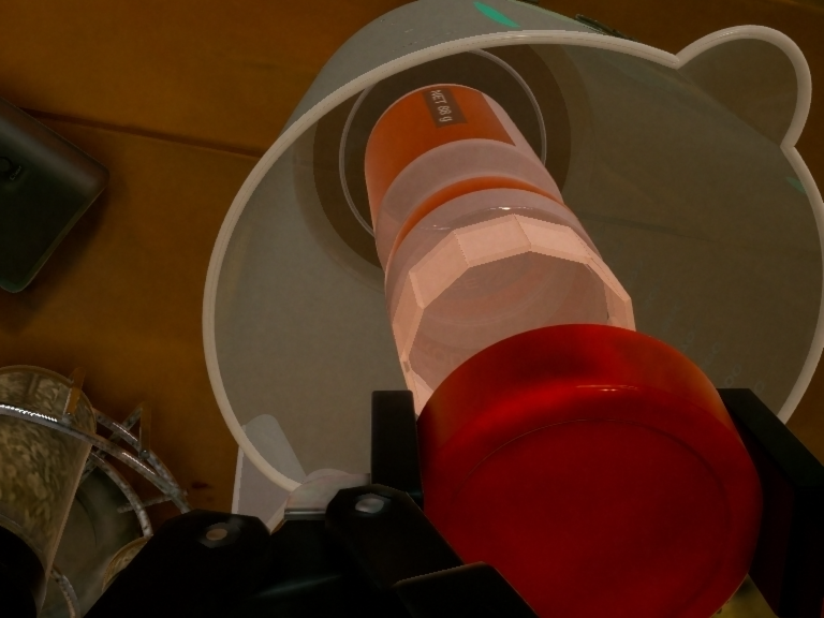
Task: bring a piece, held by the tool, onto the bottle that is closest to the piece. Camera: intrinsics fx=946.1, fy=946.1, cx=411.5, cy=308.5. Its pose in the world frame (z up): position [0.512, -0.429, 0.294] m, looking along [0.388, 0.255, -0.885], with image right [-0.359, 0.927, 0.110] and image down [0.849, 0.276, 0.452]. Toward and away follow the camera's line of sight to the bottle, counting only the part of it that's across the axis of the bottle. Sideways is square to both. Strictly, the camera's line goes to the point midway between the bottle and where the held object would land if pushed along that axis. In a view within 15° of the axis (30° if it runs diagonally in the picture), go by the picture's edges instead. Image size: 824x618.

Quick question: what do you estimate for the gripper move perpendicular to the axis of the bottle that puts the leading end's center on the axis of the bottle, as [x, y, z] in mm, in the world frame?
[-1.6, -1.8, 0.0]

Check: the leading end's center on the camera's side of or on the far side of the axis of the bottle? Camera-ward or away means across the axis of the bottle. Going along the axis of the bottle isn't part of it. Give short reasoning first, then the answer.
Leading end at [568, 464], bottle at [521, 356]
Gap along the axis ≈ 33.2 mm
Pushed straight on, it lands at [525, 365]
Its miss has a component of 10.1 px away from the camera
Scale that way ≈ 4.22 px/mm
Offset = 10.1 / 4.22 = 2.4 mm
=> far side

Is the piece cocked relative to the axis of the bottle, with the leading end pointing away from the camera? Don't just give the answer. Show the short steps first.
If it were straight, the piece would be seen about 39° from end-on
It's seen about 36° from end-on
Its back end leans 39 - 36 = 3° towards the camera, so its leading end points away from the camera
=> yes

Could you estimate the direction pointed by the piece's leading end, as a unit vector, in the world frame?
[-0.02, 0.11, -0.99]

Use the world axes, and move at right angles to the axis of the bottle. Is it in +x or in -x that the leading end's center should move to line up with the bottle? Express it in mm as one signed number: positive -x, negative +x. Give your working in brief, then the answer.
Move right ≈ -0.2 mm, along [-0.70, 0.72, 0.00]
Move away from the camera ≈ -2.4 mm, along [0.72, 0.70, 0.00]
x: -0.2 × -0.7 + -2.4 × 0.72 = -1.6 mm
=> 1.6

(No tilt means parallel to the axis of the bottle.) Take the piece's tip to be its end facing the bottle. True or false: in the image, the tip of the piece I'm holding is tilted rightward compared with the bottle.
True

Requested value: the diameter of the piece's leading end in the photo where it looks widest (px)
326 px

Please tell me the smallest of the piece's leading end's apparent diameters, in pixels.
262 px

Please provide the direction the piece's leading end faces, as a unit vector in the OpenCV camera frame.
[0.00, -0.44, 0.90]

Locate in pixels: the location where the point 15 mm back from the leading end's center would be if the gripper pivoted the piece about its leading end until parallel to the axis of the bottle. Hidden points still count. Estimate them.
[592, 522]

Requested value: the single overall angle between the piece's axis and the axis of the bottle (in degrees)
6°
